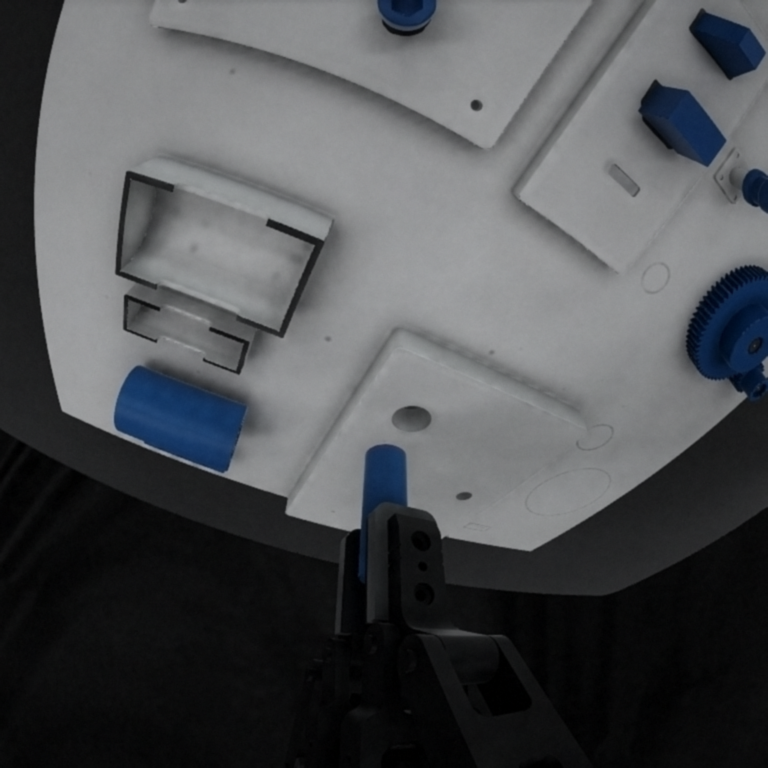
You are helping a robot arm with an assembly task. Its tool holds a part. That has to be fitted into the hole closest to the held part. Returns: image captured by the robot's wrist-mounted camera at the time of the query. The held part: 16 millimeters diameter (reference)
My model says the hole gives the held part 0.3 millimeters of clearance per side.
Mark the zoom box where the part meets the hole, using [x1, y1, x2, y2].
[310, 380, 470, 540]
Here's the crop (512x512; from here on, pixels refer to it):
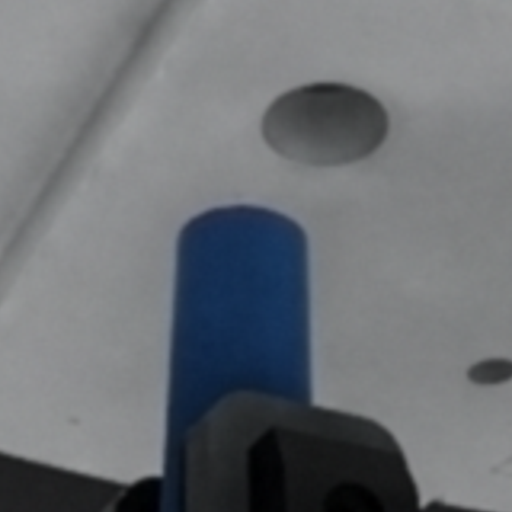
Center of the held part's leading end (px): (242, 243)
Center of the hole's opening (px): (324, 127)
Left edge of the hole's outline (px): (261, 127)
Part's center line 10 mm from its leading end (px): (241, 312)
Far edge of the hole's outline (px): (323, 167)
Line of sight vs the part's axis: 54°
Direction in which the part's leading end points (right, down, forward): [0.02, -0.68, 0.73]
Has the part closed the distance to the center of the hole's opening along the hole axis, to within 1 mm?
No
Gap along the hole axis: 21 mm
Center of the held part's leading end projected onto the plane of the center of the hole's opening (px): (245, 114)
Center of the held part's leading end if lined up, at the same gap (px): (328, 255)
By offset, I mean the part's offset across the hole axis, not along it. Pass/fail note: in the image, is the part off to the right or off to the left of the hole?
Off to the left
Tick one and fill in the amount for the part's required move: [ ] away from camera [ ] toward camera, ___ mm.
Away from camera, 3 mm
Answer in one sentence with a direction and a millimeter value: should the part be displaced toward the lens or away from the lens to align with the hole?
It should be displaced 3 mm away from the lens.
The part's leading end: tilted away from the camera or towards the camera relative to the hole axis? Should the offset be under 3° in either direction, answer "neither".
neither
